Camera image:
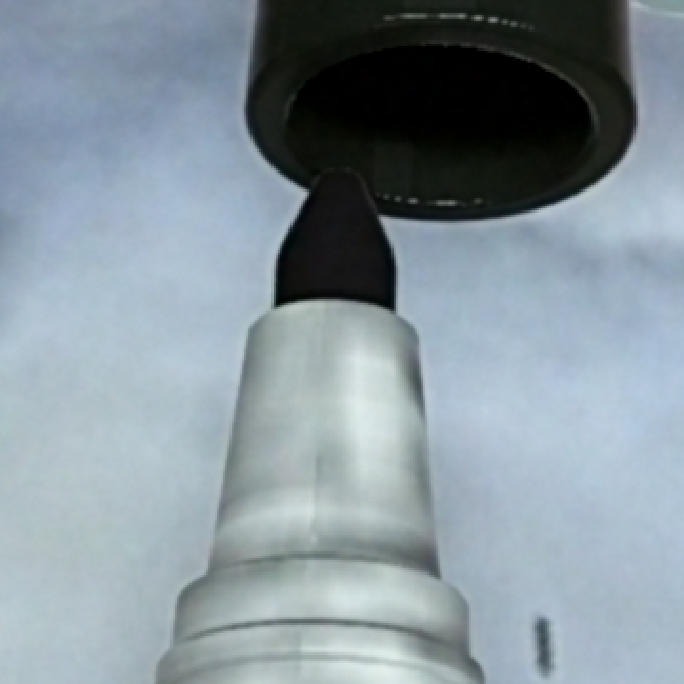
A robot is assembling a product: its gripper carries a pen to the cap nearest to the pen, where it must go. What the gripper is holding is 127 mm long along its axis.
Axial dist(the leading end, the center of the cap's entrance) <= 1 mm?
Yes
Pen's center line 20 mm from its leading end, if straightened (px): [316, 627]
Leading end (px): [339, 175]

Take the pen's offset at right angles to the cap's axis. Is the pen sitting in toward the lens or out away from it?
out

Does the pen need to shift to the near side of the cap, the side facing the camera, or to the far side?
near
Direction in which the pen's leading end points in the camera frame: [0.00, -0.87, 0.49]
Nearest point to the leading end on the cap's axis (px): [440, 134]
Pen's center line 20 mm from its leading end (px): [322, 629]
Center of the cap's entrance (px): [441, 131]
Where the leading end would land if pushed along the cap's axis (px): [339, 171]
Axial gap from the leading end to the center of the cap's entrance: 0.000 m
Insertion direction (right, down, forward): [0.01, -0.87, 0.50]
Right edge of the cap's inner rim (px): [594, 136]

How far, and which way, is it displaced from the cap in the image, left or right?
4 mm left

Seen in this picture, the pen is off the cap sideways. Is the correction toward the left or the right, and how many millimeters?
Toward the right, 4 mm
